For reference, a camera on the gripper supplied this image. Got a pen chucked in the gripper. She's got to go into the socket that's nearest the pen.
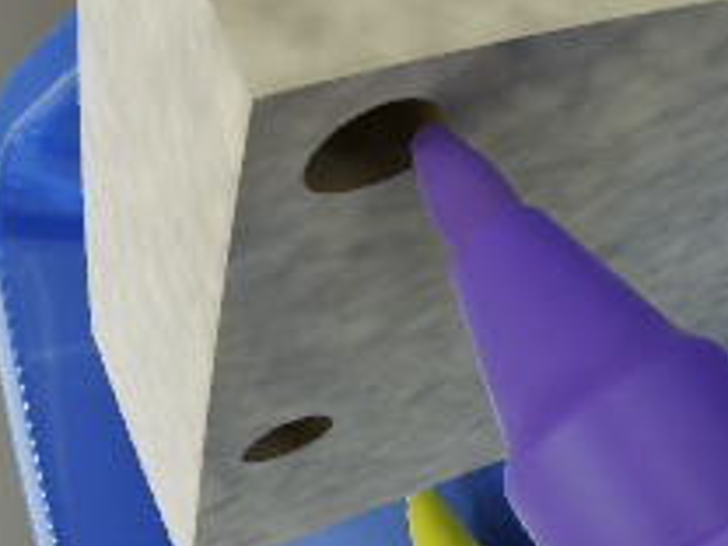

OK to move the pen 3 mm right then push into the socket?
No. That move goes the wrong way. Tilt the pen's back end 7° left and 5° farther from the camera, pivoting on its leading end. Shift the pen 3 mm left. Then slide it straight in.
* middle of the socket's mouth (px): (378, 147)
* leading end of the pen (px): (422, 128)
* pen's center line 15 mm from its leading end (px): (569, 346)
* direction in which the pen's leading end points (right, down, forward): [-0.54, -0.80, 0.24]
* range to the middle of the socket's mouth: 6.9 cm
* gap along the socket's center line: 0 mm
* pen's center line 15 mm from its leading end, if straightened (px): (541, 371)
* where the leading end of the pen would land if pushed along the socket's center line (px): (421, 125)
